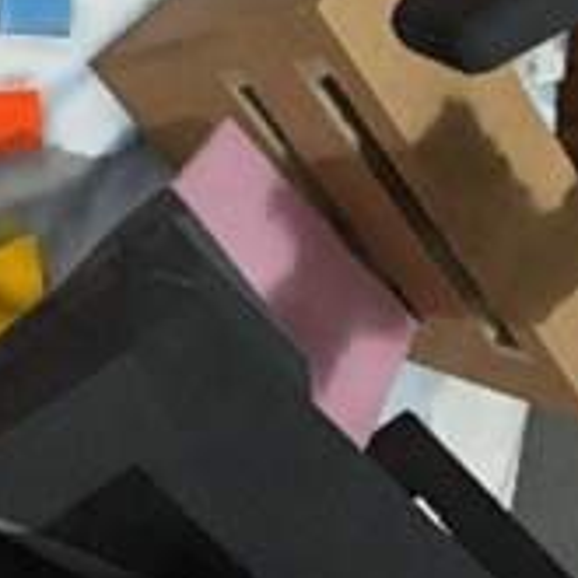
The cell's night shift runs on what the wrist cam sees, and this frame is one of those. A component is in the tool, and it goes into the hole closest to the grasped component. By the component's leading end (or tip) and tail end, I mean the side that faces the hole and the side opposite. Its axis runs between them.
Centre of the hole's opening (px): (332, 211)
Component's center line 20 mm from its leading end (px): (280, 299)
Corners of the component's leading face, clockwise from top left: (221, 120), (229, 117), (418, 320), (408, 320)
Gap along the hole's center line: 0.0031 m
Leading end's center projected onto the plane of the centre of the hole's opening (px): (331, 214)

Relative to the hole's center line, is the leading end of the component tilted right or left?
Left

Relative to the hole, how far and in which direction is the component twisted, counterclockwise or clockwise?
It's twisted 6° counterclockwise.

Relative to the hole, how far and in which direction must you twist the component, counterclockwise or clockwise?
Twist it 6° clockwise.

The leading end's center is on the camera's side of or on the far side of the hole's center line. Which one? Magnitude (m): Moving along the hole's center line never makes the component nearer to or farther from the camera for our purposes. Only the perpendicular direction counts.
Far side, 0.0015 m

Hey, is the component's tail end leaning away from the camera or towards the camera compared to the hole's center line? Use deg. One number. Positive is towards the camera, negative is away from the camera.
5

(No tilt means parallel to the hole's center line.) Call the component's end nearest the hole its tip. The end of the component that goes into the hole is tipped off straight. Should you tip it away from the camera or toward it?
toward
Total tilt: 8 degrees
